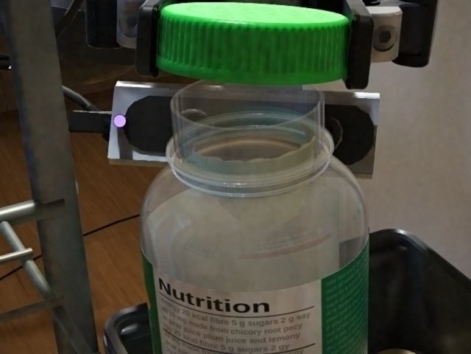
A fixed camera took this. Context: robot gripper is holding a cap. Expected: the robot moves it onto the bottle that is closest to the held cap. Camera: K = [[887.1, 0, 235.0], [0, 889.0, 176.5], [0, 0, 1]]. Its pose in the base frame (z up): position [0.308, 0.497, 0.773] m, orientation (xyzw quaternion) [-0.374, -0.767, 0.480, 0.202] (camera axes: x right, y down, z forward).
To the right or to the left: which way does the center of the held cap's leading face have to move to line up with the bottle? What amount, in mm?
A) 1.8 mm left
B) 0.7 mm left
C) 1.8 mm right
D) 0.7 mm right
A

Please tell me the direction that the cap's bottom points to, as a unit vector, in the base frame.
[0.21, 0.04, -0.98]

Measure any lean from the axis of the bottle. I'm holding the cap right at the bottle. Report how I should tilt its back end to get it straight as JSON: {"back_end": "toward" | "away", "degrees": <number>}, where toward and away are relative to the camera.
{"back_end": "toward", "degrees": 11}

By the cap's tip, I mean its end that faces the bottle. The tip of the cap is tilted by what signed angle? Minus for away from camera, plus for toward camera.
+11°

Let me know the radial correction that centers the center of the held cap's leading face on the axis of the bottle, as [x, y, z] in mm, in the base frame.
[-5.9, -7.4, 0.0]

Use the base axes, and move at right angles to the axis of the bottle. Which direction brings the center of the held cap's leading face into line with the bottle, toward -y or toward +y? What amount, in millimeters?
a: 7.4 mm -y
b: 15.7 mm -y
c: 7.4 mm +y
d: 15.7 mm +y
a

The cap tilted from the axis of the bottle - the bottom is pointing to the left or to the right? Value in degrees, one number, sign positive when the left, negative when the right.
6

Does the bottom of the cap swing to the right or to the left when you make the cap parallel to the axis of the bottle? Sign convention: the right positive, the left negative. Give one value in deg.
6

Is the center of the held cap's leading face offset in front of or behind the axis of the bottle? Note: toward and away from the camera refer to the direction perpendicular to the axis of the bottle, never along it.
in front
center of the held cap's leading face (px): (251, 67)
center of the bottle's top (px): (246, 98)
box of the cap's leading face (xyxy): [154, 52, 348, 85]
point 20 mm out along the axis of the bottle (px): (244, 38)
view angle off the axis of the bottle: 68°
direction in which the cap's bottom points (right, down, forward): [-0.05, 0.96, 0.28]
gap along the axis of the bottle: 13.9 mm
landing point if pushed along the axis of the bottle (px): (253, 109)
